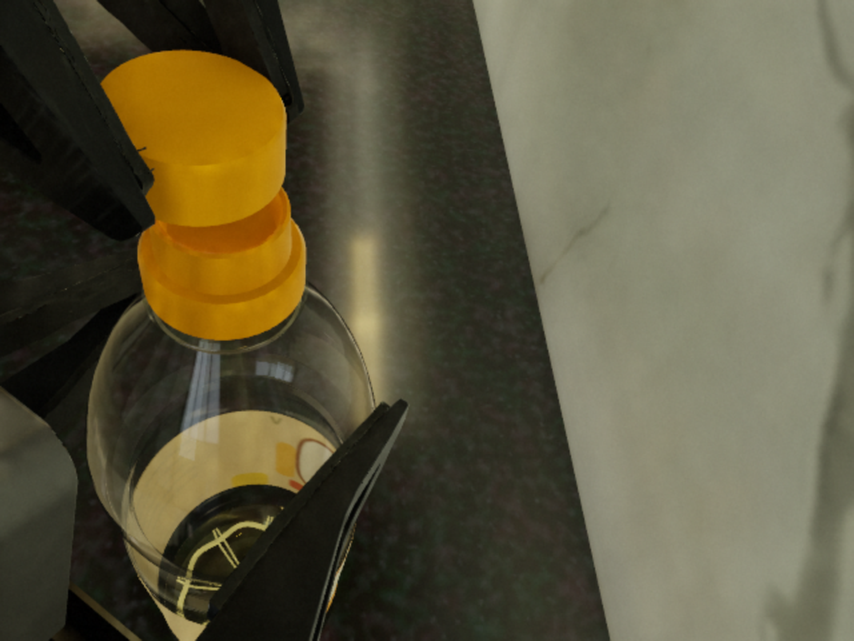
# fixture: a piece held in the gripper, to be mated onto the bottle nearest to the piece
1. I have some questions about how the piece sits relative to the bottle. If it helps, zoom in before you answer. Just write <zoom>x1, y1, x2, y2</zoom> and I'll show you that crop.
<zoom>0, 0, 320, 320</zoom>
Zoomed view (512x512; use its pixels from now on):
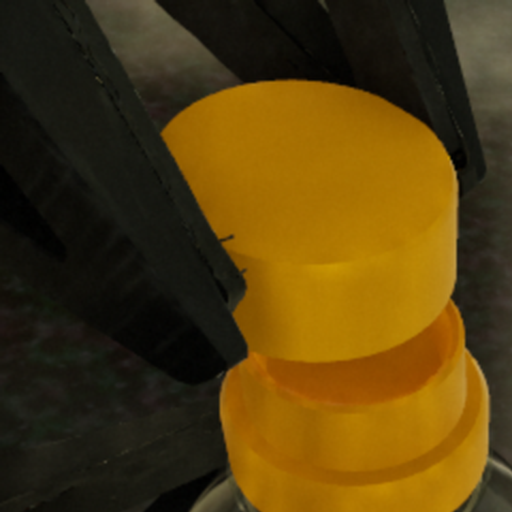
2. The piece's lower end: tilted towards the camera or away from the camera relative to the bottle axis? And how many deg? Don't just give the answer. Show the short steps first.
If it were straight, the piece would be seen about 48° from end-on
It's seen about 48° from end-on
Its top leans 48 - 48 = 0°
Answer: 0 degrees
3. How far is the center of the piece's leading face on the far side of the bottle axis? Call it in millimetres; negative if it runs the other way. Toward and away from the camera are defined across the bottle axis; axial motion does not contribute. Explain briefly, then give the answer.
Lower end at [317, 262], bottle at [352, 327]
Gap along the axis ≈ 8.1 mm
Pushed straight on, it lands at [323, 317]
Its miss has a component of 10.9 px away from the camera
Scale that way ≈ 6.35 px/mm
Offset = 10.9 / 6.35 = 1.7 mm
Answer: 1.7
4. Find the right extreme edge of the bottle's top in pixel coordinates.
[465, 323]
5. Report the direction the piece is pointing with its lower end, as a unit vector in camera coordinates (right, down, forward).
[-0.20, 0.57, 0.80]
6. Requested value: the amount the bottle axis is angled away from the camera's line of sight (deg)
45
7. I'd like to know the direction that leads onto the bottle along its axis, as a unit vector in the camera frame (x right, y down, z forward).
[-0.19, 0.58, 0.79]
